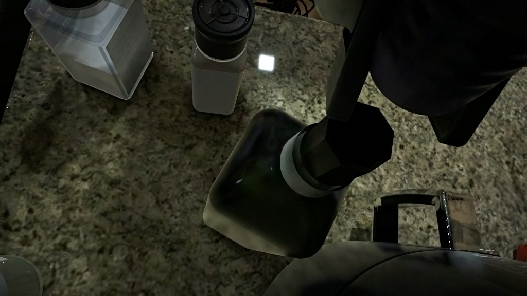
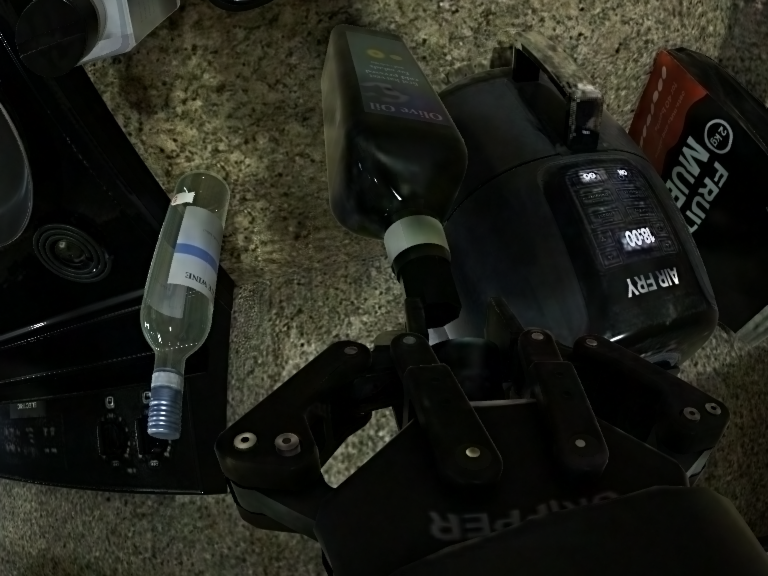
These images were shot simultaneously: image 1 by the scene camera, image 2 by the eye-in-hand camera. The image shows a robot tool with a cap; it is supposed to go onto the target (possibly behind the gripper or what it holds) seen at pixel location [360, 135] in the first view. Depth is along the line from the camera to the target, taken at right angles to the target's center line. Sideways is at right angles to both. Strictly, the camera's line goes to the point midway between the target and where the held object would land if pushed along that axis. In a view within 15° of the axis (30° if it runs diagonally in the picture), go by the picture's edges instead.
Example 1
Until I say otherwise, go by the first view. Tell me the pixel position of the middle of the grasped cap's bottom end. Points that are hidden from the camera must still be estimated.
(423, 63)

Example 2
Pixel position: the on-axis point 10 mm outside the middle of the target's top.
(375, 125)

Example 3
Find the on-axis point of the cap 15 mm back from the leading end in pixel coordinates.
(455, 30)

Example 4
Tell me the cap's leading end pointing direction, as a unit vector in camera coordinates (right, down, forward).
[-0.03, 0.27, 0.96]

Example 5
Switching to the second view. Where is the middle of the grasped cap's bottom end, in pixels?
(460, 354)

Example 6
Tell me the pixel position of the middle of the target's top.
(435, 315)

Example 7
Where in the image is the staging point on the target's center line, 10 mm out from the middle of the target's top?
(440, 334)

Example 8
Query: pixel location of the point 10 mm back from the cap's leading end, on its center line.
(462, 378)

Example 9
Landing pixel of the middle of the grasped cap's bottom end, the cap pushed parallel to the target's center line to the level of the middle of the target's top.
(445, 298)

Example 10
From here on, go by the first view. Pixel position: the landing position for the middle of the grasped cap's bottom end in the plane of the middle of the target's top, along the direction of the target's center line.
(373, 101)

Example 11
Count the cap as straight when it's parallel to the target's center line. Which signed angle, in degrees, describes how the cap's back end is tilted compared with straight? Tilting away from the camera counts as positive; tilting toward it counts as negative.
-7°

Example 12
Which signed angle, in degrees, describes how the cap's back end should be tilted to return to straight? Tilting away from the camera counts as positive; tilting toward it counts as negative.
+7°

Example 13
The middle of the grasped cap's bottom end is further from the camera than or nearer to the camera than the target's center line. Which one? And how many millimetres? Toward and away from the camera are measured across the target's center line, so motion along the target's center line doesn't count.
12 mm further

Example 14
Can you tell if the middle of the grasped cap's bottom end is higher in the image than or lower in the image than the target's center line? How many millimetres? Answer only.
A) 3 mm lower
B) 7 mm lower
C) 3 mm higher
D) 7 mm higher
D

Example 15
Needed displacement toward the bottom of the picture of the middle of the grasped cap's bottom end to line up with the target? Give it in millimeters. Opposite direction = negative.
7

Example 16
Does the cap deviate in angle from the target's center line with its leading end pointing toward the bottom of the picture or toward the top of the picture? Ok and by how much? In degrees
6 deg down

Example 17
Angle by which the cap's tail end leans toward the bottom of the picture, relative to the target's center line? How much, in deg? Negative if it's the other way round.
-6
